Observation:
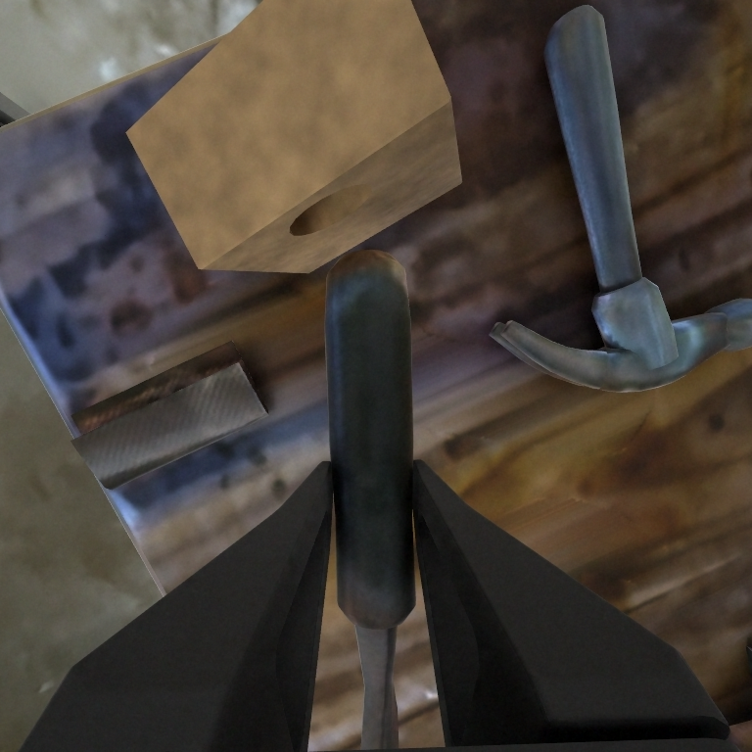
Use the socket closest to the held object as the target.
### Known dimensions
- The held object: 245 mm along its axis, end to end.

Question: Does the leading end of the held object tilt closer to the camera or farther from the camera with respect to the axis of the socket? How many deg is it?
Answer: 17° farther

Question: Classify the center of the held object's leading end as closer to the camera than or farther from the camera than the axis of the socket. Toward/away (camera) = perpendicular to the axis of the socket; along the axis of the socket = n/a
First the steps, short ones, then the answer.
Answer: Leading end at x=365, y=261, socket at x=330, y=211
Gap along the axis ≈ 17.7 mm
Pushed straight in, it lands at x=341, y=211
Its miss has a component of 4.9 px farther from the camera
Scale that way ≈ 1.03 px/mm
Offset = 4.9 / 1.03 = 4.8 mm
=> Farther

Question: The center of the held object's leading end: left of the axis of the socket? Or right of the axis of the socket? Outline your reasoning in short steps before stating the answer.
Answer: Leading end at x=365, y=261, socket at x=330, y=211
Gap along the axis ≈ 17.7 mm
Pushed straight in, it lands at x=341, y=211
Its miss has a component of 10.6 px right
Scale that way ≈ 3.1 px/mm
Offset = 10.6 / 3.1 = 3.4 mm
=> Right

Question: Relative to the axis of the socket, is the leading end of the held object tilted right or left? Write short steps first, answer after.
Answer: Leading end at x=365, y=261
50 mm back along its center line: x=370, y=410
If it were straight, that would be at x=427, y=393
The difference has a component of 56.4 px left
At about 2.98 px/mm, that's 56.4 / 2.98 = 18.9 mm
Its back end leans asin(18.9 / 50) = 22° that way, so its leading end points right
=> Right

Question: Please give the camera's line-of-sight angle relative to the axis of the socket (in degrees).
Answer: 72

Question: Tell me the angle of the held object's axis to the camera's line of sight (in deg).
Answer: 65

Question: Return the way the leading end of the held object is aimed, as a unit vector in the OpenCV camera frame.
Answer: [-0.03, -0.99, 0.13]

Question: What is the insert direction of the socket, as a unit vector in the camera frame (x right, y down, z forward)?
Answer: [-0.43, -0.89, -0.12]

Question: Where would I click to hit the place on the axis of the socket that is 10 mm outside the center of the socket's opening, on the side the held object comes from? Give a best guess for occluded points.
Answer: x=344, y=241
